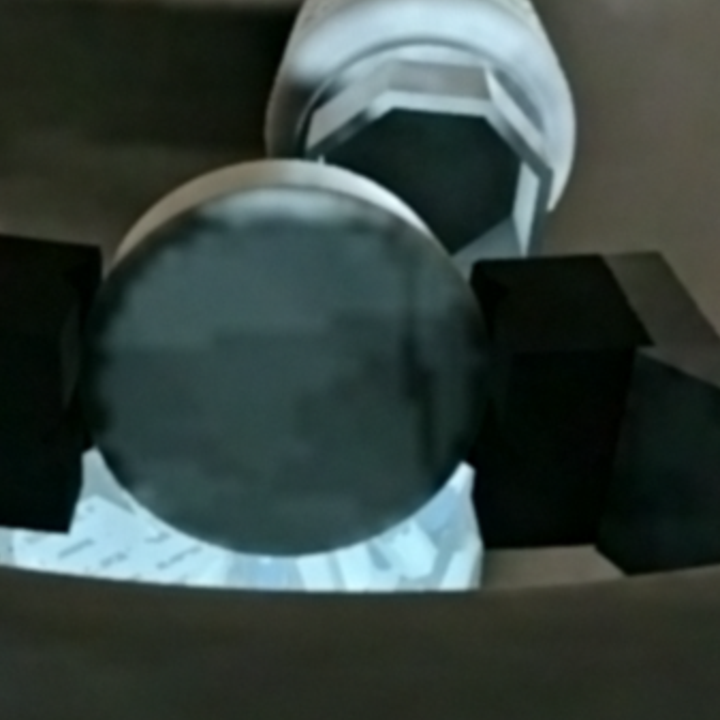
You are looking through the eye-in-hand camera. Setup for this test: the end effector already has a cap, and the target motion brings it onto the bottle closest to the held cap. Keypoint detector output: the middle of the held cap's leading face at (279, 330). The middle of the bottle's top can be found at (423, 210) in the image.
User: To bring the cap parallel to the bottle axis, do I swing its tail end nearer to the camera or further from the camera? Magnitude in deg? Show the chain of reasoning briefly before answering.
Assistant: If it were straight, the cap would be seen about 31° from end-on
It's seen about 17° from end-on
Its tail end leans 31 - 17 = 14° nearer to the camera, so its leading end points further from the camera
Answer: Further, 14 degrees
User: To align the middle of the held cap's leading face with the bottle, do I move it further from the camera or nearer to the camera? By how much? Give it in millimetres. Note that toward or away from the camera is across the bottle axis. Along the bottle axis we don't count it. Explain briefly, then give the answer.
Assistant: Leading end at (279, 330), bottle at (423, 210)
Gap along the axis ≈ 13.1 mm
Pushed straight on, it lands at (294, 262)
Its miss has a component of 60.9 px further from the camera
Scale that way ≈ 9.58 px/mm
Offset = 60.9 / 9.58 = 6.4 mm
Answer: Nearer, 6.4 mm
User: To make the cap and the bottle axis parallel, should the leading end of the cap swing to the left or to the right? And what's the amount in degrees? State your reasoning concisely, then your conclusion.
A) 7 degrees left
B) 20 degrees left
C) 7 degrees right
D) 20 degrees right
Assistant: Leading end at (279, 330)
10 mm back along its center line: (284, 368)
If it were straight, that would be at (265, 395)
The difference has a component of 16.4 px to the right
At about 13.62 px/mm, that's 16.4 / 13.62 = 1.2 mm
Its tail end leans asin(1.2 / 10) = 7° that way, so its leading end points to the left
Answer: C
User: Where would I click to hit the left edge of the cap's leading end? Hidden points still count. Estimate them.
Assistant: (99, 314)
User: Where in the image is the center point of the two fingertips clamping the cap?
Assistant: (283, 323)
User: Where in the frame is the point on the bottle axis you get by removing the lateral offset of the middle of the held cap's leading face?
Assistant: (426, 275)
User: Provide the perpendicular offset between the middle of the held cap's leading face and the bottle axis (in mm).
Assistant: 13.0 mm
